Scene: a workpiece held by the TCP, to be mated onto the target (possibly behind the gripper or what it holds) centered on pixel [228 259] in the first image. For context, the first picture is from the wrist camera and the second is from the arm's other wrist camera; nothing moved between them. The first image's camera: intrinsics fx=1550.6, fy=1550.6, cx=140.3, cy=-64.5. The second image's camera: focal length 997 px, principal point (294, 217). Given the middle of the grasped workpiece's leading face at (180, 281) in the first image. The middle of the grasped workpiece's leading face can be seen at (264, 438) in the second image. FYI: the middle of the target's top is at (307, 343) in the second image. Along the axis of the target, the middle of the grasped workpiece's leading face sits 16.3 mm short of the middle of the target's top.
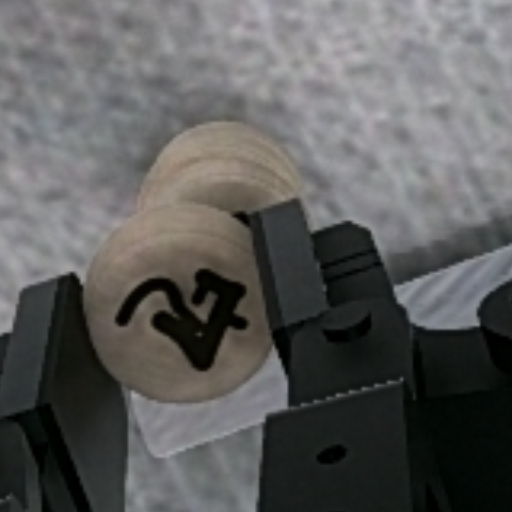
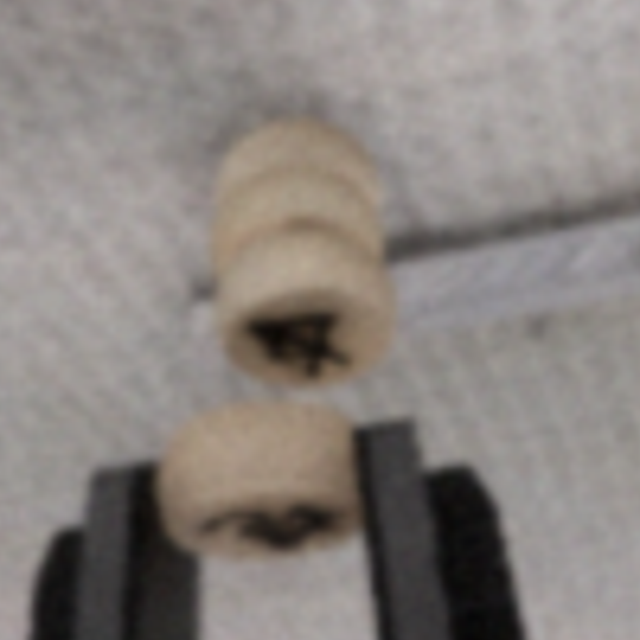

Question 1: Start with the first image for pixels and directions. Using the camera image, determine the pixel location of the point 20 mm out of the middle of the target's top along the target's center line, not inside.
(230, 312)
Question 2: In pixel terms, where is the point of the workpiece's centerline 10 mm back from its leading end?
(183, 320)
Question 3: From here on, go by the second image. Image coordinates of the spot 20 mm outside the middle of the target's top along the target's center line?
(316, 479)
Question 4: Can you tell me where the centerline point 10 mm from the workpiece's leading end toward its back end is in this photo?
(268, 520)
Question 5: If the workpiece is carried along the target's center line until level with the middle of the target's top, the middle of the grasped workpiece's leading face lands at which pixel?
(261, 329)
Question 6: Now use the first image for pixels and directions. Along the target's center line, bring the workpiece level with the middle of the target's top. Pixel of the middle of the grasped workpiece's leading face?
(182, 240)
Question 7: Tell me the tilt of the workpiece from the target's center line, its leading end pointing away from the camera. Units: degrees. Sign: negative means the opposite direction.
-7.0
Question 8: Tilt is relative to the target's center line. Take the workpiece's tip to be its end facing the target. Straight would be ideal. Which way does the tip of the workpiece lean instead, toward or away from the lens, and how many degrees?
Toward the lens, 7.0°
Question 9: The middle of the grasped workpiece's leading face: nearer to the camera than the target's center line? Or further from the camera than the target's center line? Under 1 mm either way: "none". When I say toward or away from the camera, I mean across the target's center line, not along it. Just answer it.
nearer
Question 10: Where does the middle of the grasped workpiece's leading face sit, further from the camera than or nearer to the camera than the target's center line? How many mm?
nearer, 2.7 mm
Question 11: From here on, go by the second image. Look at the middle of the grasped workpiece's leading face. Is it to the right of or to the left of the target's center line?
left
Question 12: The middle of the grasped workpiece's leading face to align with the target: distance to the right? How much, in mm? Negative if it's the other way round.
6.0
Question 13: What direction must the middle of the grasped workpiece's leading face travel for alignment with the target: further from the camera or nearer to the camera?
further
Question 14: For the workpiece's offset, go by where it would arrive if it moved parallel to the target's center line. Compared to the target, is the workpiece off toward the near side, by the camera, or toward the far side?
Toward the near side, 3.5 mm.
